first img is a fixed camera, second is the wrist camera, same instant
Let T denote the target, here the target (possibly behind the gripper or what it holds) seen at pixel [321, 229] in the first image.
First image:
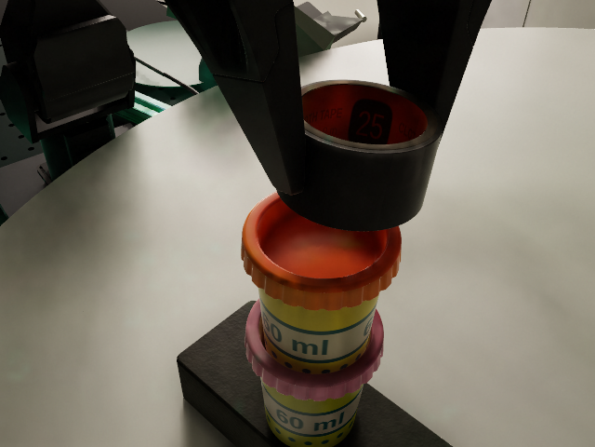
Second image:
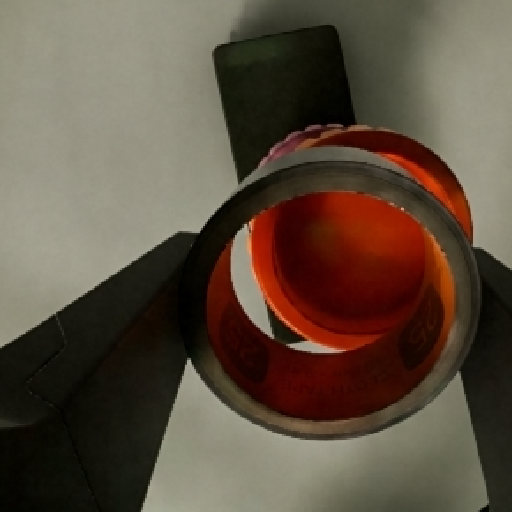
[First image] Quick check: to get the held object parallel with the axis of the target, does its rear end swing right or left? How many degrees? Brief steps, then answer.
Leading end at (348, 187)
20 mm back along its center line: (358, 129)
If it were straight, that would be at (353, 132)
The difference has a component of 5.0 px right
At about 3.49 px/mm, that's 5.0 / 3.49 = 1.4 mm
Its rear end leans asin(1.4 / 20) = 4° that way, so its leading end points left
=> left, 4 degrees

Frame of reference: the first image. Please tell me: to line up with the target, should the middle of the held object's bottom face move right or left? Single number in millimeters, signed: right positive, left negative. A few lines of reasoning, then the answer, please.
Leading end at (348, 187), target at (321, 229)
Gap along the axis ≈ 11.7 mm
Pushed straight on, it lands at (346, 216)
Its miss has a component of 23.4 px right
Scale that way ≈ 3.17 px/mm
Offset = 23.4 / 3.17 = 7.4 mm
=> -7.4

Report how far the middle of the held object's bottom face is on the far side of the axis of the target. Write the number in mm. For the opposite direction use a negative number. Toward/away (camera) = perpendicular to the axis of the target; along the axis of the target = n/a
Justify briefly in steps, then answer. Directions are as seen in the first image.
The first image: leading end at (348, 187), target at (321, 229)
The second image: leading end at (328, 265), target at (368, 246)
Let g be the gap along the axis, d the offset away from the first image's camera, and s the offset to the right in the first image
s ≈ 7.4 mm
In the first image it looks 13.5 mm out along the axis: 0.74 g + 0.67 d - 0.02 s = 13.5
In the second image it looks -8.0 mm across the axis (right is positive): -1.0 d - 0.09 s = -8.0
Solving: g = 11.8 mm, d = 7.3 mm
=> 7.3

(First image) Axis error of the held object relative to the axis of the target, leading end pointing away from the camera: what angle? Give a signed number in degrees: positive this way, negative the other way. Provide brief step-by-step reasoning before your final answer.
Leading end at (348, 187)
20 mm back along its center line: (358, 129)
If it were straight, that would be at (353, 132)
The difference has a component of 4.1 px farther from the camera
At about 1.92 px/mm, that's 4.1 / 1.92 = 2.1 mm
Its rear end leans asin(2.1 / 20) = 6° that way, so its leading end points closer to the camera
=> -6
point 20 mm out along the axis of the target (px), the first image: (324, 178)
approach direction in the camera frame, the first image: [-0.02, 0.75, 0.66]
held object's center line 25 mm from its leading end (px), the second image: (333, 314)
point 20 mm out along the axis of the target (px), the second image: (392, 271)
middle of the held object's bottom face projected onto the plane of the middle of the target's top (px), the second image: (320, 251)

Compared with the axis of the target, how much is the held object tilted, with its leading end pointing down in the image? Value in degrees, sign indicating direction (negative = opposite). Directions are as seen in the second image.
-2

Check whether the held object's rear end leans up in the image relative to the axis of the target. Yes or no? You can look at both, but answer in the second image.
no
